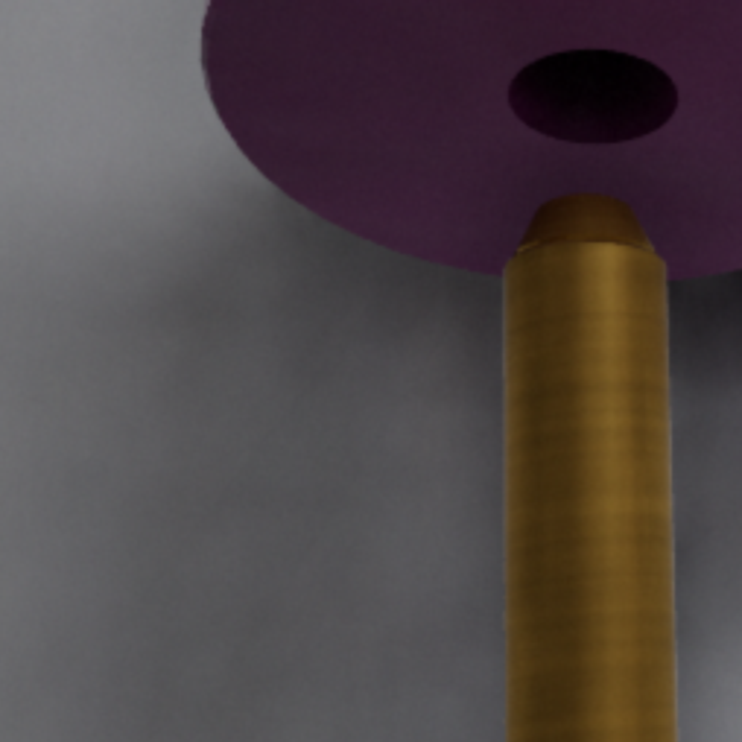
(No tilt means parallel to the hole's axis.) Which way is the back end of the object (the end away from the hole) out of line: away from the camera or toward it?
Away from the camera
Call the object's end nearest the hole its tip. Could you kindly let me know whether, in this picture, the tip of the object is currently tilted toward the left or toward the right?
The tip is tilted toward the left.
